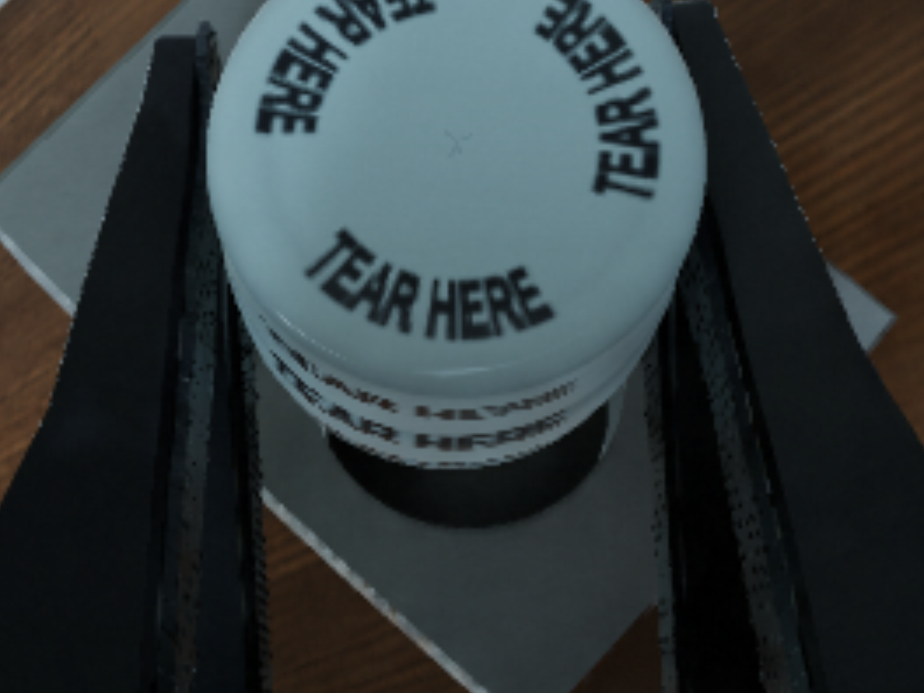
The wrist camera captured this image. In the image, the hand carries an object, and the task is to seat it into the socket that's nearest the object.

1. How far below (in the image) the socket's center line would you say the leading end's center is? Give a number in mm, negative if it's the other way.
2.7
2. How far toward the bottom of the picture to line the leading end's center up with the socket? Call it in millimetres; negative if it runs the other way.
-2.7
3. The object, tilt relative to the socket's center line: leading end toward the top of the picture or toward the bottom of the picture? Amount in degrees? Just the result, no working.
1° up
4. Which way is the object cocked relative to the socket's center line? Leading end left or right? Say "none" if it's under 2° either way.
none
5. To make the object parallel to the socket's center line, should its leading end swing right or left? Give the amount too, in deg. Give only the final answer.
1° right
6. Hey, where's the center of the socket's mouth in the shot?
[468, 373]
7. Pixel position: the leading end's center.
[449, 270]
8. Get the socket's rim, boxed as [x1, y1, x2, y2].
[311, 224, 624, 528]
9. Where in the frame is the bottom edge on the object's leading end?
[449, 470]
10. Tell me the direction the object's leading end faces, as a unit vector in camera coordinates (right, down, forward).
[-0.02, 0.39, 0.92]
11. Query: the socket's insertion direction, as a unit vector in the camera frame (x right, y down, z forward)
[-0.01, 0.41, 0.91]
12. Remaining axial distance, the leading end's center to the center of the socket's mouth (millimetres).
Unclear when looking along the axis: about 48 to 67 mm. A side view would help.
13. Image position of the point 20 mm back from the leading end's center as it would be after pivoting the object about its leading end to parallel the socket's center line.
[451, 194]
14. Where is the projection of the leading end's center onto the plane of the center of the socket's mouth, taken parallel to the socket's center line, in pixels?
[447, 397]
